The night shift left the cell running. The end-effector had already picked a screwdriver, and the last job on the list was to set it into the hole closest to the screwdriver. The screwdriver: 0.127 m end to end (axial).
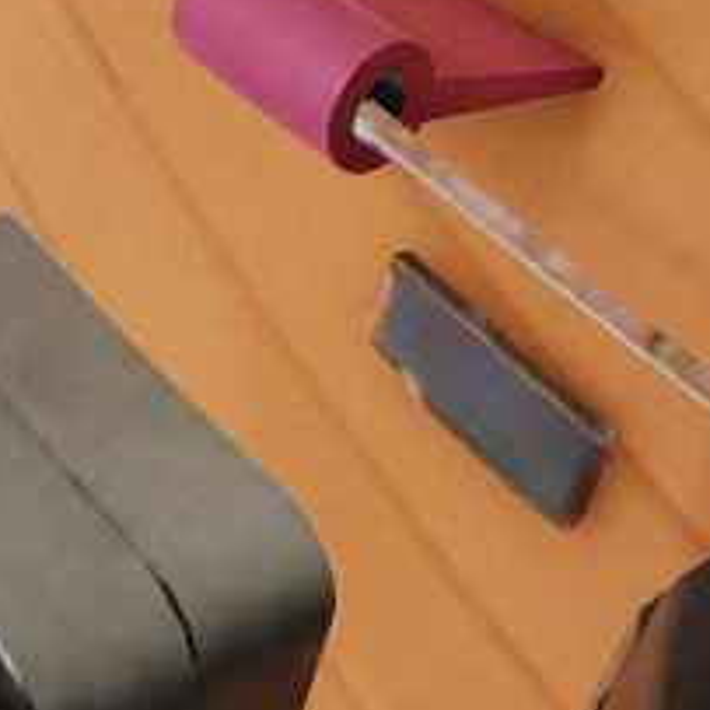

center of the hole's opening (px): [382, 108]
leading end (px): [360, 114]
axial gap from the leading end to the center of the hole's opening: 1 mm
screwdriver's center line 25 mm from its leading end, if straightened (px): [482, 196]
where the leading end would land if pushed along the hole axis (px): [357, 112]
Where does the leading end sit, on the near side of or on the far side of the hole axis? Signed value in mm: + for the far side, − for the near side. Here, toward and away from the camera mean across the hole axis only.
-5
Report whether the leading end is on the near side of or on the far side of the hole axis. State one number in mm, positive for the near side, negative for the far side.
5
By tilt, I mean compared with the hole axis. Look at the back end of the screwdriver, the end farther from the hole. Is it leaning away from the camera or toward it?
Away
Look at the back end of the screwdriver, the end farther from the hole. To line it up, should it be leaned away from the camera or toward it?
Toward it
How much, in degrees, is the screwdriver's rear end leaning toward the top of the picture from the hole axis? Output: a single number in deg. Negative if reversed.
-4
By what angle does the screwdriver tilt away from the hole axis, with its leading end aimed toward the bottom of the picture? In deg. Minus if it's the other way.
-4
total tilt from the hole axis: 5 degrees
